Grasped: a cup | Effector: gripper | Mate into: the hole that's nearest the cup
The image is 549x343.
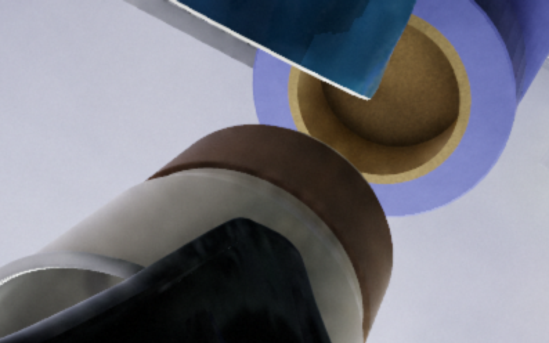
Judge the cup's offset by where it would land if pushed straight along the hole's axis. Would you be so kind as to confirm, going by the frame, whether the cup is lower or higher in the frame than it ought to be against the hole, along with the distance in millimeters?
Higher, 9.3 mm

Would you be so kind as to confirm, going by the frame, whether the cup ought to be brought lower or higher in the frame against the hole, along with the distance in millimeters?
Lower, 9.3 mm

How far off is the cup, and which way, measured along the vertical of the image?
9.3 mm toward the top

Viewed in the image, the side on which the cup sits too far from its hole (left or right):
Right

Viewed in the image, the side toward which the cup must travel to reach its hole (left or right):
Left

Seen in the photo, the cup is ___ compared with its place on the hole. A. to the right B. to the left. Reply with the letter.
A
